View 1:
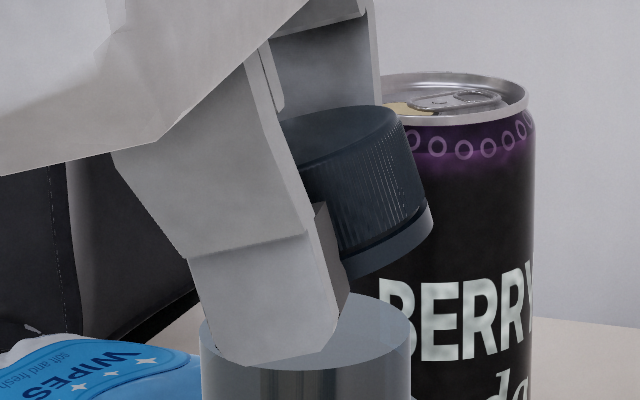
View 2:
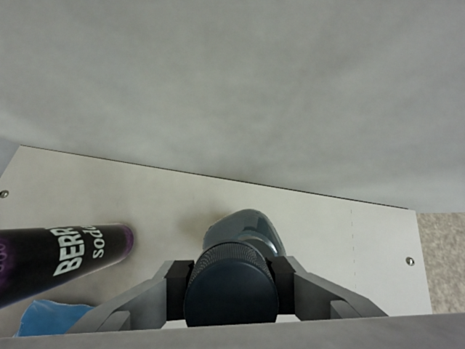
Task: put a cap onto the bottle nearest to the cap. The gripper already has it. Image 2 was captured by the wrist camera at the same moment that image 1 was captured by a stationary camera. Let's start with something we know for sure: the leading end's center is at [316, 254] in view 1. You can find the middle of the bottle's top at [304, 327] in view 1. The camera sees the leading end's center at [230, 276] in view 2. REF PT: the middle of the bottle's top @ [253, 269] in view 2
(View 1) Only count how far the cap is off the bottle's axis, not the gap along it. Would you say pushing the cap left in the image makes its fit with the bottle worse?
No

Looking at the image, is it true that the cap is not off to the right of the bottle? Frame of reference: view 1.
No
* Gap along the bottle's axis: 7 mm
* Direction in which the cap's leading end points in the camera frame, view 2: [-0.04, 0.01, 1.00]
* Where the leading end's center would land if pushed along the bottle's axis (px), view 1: [317, 296]

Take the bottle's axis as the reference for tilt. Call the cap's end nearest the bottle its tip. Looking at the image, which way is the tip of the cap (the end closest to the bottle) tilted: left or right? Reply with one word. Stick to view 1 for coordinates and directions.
right

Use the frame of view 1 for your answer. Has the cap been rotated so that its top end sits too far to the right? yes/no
no
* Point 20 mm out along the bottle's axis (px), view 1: [301, 203]
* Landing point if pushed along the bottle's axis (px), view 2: [230, 272]
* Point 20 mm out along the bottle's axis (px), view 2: [260, 284]
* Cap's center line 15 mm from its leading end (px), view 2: [231, 300]
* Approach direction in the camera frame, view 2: [-0.03, 0.28, 0.96]

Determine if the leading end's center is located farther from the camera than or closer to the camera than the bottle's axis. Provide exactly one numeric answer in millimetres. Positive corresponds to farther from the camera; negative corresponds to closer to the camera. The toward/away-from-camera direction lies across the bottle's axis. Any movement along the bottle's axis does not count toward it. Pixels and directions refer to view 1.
13

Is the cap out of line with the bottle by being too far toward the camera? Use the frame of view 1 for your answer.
No

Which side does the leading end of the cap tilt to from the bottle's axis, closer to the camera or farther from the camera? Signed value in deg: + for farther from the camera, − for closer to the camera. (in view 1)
-3

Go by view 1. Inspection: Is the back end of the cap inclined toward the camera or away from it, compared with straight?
The back end is inclined 3° away from the camera.

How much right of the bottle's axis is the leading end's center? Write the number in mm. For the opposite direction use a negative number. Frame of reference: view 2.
-13

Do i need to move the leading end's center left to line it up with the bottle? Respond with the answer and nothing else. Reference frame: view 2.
No
